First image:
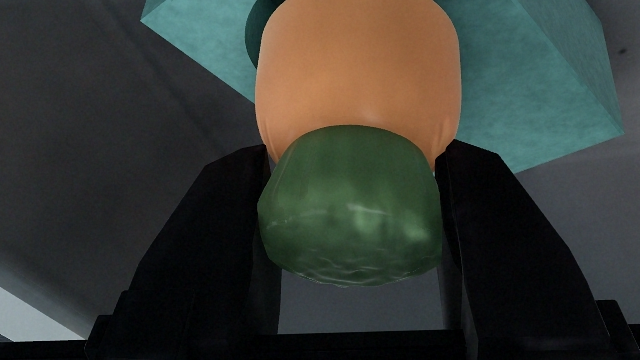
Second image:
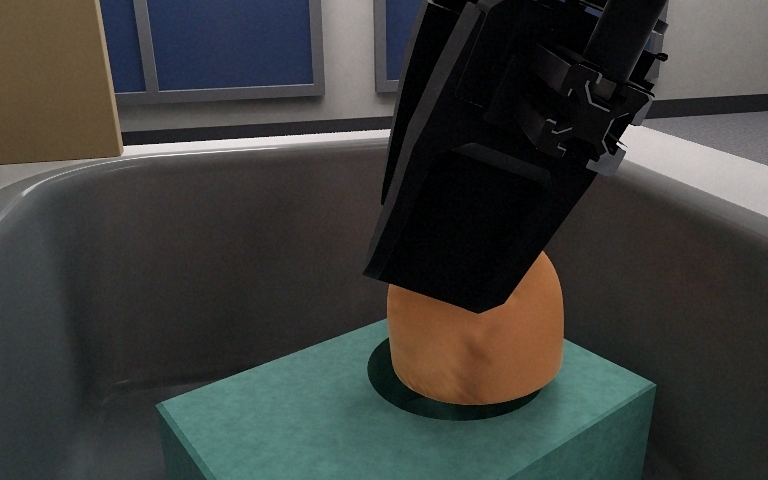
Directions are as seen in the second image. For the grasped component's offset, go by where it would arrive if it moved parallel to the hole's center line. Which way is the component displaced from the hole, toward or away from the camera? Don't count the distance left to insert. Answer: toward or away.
toward

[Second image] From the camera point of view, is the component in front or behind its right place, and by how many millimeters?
In front, 2.7 mm

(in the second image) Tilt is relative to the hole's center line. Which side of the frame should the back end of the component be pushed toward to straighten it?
Right

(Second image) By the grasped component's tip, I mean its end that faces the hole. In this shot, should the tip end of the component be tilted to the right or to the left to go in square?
It should be tilted to the left.

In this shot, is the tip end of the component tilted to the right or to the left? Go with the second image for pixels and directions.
It's tilted to the right.

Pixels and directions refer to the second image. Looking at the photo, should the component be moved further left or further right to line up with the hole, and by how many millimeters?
Further left, 4.4 mm

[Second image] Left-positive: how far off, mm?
-4.4 mm
